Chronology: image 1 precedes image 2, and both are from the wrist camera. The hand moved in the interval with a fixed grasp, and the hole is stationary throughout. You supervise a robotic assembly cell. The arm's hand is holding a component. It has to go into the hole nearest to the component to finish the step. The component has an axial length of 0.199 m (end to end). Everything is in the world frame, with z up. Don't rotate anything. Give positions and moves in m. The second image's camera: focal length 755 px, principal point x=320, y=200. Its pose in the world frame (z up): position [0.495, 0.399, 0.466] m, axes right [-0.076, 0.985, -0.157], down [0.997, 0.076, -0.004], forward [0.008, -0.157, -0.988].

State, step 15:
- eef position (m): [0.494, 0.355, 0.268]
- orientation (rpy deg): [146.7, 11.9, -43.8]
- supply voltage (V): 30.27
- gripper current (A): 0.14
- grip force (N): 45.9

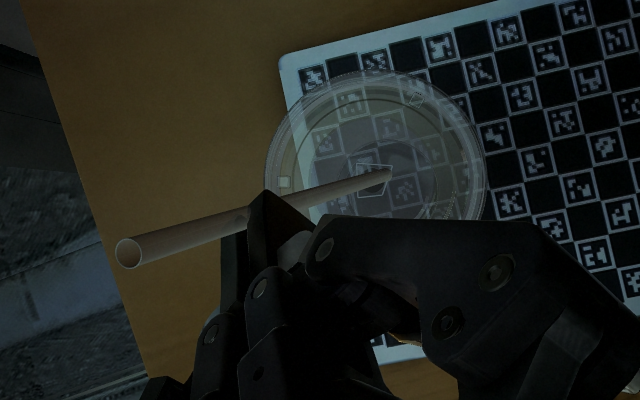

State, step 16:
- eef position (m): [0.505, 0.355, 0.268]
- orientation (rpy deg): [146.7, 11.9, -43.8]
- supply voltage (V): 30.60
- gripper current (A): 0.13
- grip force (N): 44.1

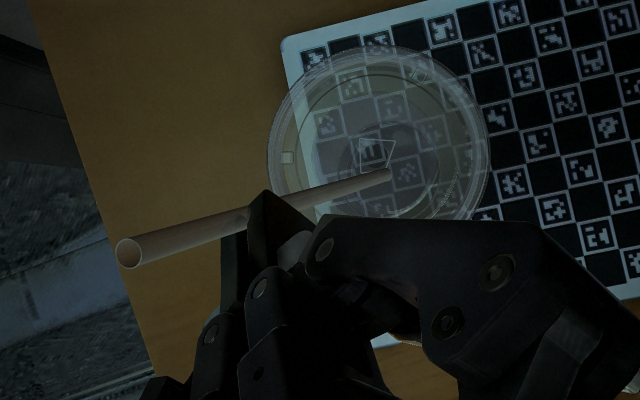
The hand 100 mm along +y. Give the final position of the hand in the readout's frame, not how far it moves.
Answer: [0.505, 0.455, 0.268]
